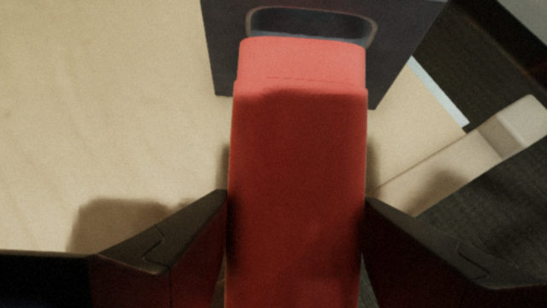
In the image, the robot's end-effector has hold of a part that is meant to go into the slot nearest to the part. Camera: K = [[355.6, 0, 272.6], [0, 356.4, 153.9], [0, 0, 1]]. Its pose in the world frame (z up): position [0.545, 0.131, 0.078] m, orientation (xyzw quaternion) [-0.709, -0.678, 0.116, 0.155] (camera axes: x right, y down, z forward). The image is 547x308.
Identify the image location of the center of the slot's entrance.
(310, 31)

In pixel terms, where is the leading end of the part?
(301, 51)

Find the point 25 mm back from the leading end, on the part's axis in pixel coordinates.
(298, 124)

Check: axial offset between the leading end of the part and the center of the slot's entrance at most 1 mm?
No

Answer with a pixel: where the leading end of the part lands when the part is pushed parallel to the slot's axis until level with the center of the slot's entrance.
(303, 19)

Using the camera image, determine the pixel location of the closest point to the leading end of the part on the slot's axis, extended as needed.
(308, 62)

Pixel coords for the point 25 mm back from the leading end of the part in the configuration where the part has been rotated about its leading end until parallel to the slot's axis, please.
(298, 118)

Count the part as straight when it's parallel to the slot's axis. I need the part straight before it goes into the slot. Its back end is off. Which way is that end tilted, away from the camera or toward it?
Away from the camera.

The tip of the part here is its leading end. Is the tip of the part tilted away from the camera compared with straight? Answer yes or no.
no

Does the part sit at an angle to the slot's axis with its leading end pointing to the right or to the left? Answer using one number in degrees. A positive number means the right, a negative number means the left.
0

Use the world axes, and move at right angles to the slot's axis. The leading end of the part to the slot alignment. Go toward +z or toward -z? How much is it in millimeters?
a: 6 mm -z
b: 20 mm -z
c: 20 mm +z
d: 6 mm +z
a

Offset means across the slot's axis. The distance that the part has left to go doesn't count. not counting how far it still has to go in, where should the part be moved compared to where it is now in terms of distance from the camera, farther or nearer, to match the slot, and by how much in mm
farther, 6 mm

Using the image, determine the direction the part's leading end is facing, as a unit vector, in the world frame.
[-0.97, 0.10, 0.22]

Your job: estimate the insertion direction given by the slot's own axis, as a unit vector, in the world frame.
[-0.99, 0.12, 0.00]

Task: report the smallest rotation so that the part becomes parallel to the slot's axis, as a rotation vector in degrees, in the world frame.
[-2, -12, -1]
